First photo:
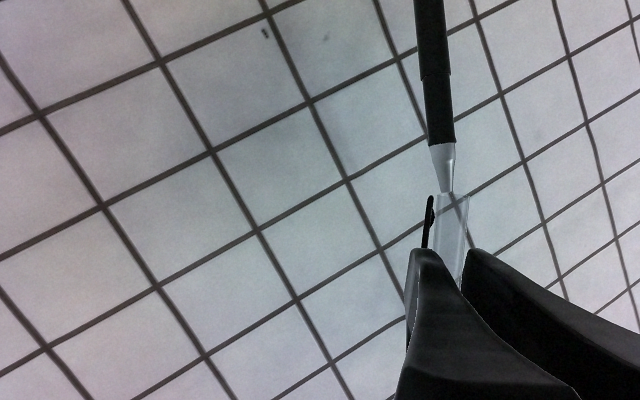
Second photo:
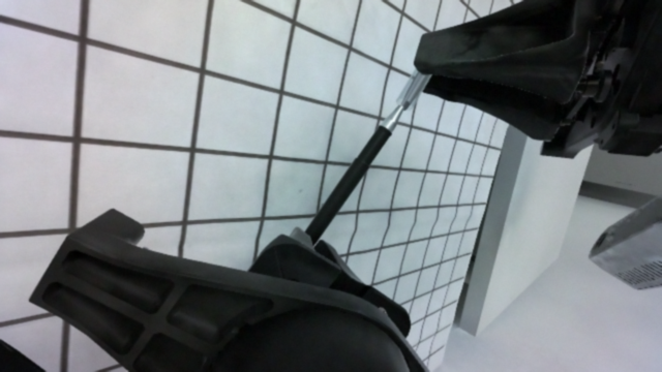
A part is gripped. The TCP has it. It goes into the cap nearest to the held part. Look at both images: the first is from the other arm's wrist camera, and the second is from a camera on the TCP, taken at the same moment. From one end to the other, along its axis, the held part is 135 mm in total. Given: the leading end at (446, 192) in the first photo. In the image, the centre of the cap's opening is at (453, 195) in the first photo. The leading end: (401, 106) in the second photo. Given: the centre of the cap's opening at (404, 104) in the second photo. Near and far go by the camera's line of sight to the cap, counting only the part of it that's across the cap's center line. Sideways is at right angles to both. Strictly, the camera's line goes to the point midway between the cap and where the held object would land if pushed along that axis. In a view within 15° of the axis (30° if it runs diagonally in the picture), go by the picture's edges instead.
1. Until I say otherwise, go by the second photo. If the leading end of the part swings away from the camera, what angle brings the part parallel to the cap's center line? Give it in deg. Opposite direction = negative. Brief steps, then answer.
If it were straight, the part would be seen about 61° from end-on
It's seen about 72° from end-on
Its rear end leans 72 - 61 = 11° further from the camera, so its leading end points nearer to the camera
Answer: 11
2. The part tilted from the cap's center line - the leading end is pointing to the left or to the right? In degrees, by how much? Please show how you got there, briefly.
Leading end at (401, 106)
50 mm back along its center line: (348, 182)
If it were straight, that would be at (355, 184)
The difference has a component of 7.5 px to the left
At about 1.92 px/mm, that's 7.5 / 1.92 = 3.9 mm
Its rear end leans asin(3.9 / 50) = 4° that way, so its leading end points to the right
Answer: right, 4 deg
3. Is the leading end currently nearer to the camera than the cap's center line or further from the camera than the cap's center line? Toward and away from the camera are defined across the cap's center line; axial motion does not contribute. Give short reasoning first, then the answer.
The second photo: leading end at (401, 106), cap at (404, 104)
The first photo: leading end at (446, 192), cap at (453, 195)
Let g be the gap along the axis, d the offset away from the second photo's camera, and s the offset to the right in the second photo
s ≈ -0.6 mm
In the second photo it looks 1.5 mm out along the axis: 0.87 g + 0.49 d = 1.5
In the first photo it looks -1.9 mm across the axis (right is positive): -1.0 d - 0.06 s = -1.9
Solving: g = 0.6 mm, d = 1.9 mm
Answer: further
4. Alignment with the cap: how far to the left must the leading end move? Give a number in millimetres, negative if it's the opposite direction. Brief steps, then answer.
Leading end at (401, 106), cap at (404, 104)
Gap along the axis ≈ 0.6 mm
Pushed straight in, it lands at (402, 105)
Its miss has a component of 1.2 px to the left
Scale that way ≈ 1.87 px/mm
Offset = 1.2 / 1.87 = 0.6 mm
Answer: -0.6
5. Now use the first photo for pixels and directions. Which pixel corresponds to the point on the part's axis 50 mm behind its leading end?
(431, 35)
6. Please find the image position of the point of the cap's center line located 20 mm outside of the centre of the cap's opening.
(459, 130)
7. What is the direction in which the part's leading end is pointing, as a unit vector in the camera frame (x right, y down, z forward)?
[0.10, 1.00, 0.00]
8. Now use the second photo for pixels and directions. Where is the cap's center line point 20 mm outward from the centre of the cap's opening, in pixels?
(386, 135)
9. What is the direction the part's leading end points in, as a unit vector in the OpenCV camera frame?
[0.57, -0.82, 0.00]
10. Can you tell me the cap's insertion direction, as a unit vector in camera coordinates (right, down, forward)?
[0.51, -0.84, 0.19]
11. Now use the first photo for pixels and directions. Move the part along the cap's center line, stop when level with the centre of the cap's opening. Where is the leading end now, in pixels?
(446, 194)
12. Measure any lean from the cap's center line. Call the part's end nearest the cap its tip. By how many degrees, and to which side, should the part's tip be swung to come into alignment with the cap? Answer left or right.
10 degrees, left
